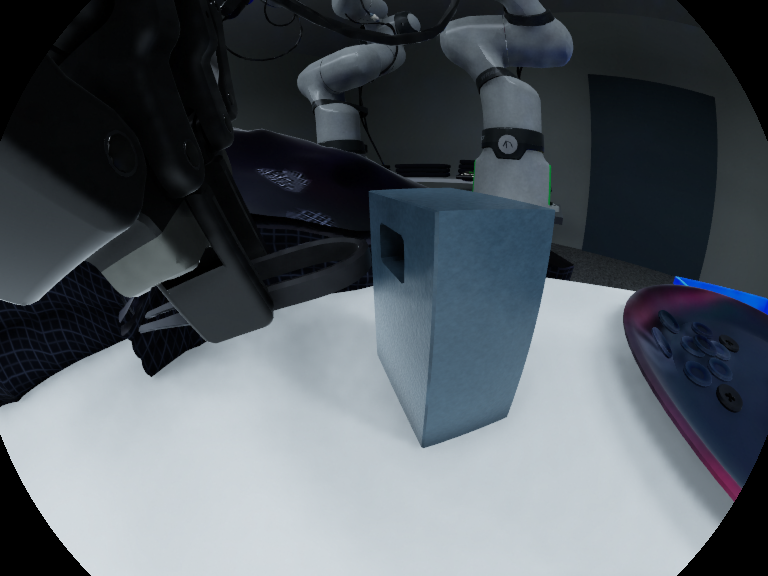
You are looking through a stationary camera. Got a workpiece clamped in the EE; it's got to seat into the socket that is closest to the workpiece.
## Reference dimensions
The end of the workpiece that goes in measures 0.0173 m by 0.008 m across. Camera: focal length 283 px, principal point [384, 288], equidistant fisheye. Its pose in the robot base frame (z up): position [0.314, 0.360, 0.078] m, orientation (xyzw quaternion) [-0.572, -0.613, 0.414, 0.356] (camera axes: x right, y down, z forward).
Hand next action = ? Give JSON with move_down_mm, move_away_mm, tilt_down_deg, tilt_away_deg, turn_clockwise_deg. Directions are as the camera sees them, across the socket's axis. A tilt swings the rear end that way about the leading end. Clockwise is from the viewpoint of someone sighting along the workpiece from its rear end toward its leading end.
{"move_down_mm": 0.2, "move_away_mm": 0.3, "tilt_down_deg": -8, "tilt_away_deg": -4, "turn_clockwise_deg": -20}

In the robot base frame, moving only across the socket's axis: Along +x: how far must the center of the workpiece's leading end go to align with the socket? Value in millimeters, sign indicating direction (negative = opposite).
-0.2

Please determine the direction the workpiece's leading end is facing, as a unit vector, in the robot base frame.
[-0.33, 0.93, 0.15]

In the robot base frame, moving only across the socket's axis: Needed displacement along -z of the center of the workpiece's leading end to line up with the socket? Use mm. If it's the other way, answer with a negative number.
0.2

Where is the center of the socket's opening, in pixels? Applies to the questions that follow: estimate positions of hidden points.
[390, 250]

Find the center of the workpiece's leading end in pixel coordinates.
[369, 252]

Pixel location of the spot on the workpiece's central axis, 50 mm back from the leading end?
[206, 300]

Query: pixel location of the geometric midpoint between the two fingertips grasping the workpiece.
[244, 298]

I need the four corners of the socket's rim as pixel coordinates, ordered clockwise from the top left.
[379, 221], [404, 237], [404, 286], [381, 260]

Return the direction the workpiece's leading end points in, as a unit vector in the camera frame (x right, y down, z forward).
[0.95, -0.27, 0.15]

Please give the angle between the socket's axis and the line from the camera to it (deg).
74°

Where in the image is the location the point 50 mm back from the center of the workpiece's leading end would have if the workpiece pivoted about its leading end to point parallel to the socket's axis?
[196, 278]

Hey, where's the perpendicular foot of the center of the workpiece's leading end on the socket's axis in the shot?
[369, 253]

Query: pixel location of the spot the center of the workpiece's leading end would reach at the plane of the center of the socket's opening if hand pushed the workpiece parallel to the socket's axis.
[391, 250]
